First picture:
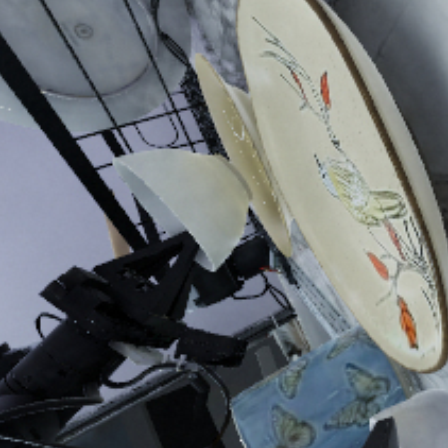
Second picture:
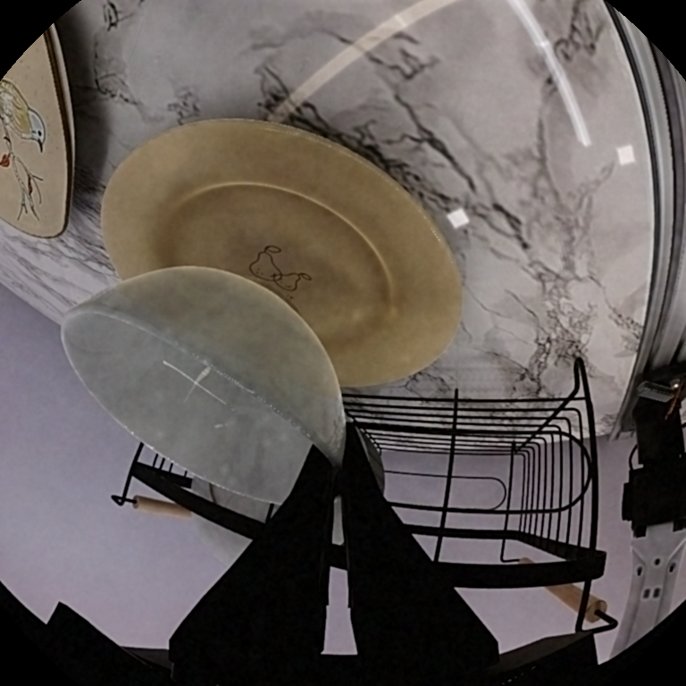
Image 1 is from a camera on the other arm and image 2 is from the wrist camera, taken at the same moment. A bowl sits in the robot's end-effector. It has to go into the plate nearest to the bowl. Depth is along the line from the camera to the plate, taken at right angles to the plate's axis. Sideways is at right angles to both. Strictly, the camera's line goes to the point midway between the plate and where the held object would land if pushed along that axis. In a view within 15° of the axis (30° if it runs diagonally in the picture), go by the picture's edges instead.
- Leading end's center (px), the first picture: (233, 178)
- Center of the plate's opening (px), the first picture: (242, 163)
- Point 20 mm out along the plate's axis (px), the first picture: (220, 170)
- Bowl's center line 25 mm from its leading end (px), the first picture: (209, 192)
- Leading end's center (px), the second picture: (255, 322)
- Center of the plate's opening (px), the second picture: (259, 310)
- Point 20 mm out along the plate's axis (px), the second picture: (246, 343)
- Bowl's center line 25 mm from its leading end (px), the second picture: (231, 360)
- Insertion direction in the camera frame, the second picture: [0.19, -0.86, 0.48]
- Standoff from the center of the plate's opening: 12 mm
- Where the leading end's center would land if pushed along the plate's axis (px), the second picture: (263, 301)
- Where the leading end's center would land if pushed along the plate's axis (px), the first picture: (247, 173)
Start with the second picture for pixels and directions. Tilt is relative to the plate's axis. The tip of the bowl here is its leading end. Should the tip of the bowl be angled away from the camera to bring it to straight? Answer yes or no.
no
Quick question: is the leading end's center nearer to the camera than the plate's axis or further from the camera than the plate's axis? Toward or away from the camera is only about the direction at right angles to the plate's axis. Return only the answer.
Nearer
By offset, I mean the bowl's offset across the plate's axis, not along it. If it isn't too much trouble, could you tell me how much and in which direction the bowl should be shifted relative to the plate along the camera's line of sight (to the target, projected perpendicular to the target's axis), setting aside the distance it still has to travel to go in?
10 mm away from the camera
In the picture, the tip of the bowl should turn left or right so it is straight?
left
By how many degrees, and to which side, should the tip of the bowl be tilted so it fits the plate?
9° to the left
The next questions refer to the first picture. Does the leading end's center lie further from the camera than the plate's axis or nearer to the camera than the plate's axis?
Nearer
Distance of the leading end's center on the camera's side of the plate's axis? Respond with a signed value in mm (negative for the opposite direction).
1
